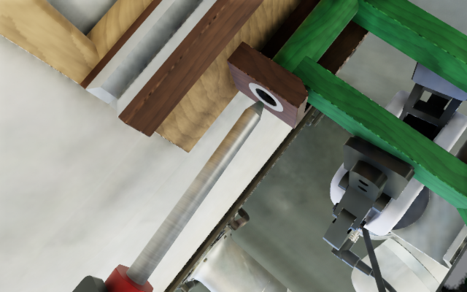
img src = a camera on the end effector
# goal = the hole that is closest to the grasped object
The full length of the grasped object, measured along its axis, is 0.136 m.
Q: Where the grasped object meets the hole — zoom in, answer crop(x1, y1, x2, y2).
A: crop(200, 80, 300, 180)
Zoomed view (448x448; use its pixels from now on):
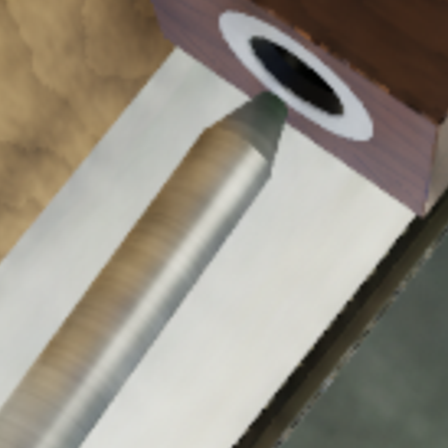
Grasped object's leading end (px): (275, 100)
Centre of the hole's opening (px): (296, 76)
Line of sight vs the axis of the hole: 75°
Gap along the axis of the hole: 0.003 m
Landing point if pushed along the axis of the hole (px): (291, 80)
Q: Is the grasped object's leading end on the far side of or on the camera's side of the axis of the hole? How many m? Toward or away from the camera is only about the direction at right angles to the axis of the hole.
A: Far side, 0.003 m
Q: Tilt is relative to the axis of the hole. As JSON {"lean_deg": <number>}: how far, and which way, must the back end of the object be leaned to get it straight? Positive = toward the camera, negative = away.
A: {"lean_deg": -10}
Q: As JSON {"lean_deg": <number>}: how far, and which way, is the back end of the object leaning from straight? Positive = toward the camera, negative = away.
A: {"lean_deg": 10}
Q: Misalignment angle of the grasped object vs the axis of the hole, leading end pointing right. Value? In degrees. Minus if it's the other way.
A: -3
